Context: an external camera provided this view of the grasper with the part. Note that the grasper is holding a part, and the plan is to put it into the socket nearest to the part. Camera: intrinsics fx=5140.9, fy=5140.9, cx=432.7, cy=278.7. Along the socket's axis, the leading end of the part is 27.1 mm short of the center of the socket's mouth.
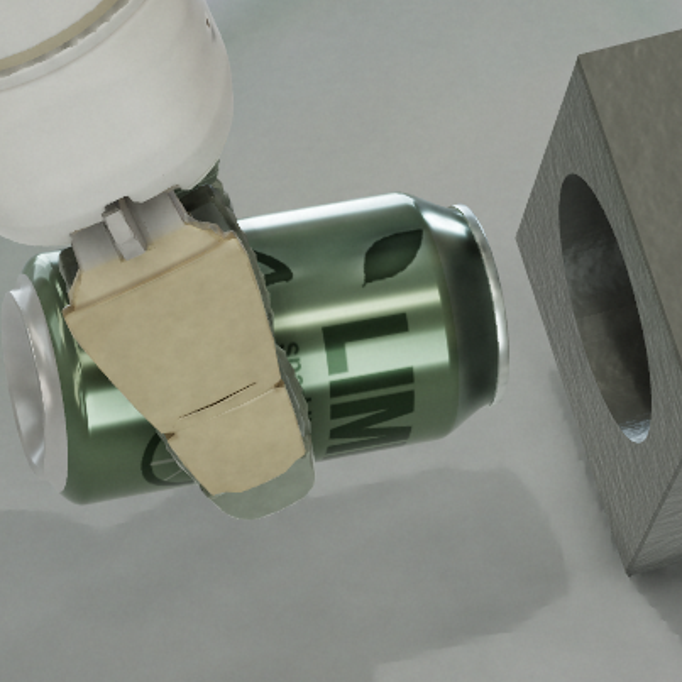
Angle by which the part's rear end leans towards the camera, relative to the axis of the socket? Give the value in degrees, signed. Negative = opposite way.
3
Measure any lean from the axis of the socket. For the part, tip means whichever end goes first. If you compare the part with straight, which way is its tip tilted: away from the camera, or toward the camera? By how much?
Away from the camera, 3 degrees
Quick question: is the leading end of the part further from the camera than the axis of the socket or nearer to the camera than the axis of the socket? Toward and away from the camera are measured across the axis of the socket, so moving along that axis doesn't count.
further
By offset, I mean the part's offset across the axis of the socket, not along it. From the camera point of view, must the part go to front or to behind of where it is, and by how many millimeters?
To front, 21 mm
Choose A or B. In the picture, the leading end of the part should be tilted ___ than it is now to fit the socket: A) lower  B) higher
B
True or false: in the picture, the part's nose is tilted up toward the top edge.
False
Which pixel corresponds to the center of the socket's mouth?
(604,308)
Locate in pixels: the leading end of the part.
(478,304)
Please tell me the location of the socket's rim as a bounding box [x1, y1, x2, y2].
[559, 174, 651, 442]
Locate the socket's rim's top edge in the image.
(569,173)
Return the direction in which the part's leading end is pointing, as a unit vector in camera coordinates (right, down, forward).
[0.96, -0.17, 0.24]
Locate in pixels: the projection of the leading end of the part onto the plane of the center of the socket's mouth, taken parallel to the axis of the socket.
(577,279)
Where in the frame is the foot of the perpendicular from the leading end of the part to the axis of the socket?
(503,334)
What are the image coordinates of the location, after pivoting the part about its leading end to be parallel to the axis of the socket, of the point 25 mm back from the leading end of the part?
(386,328)
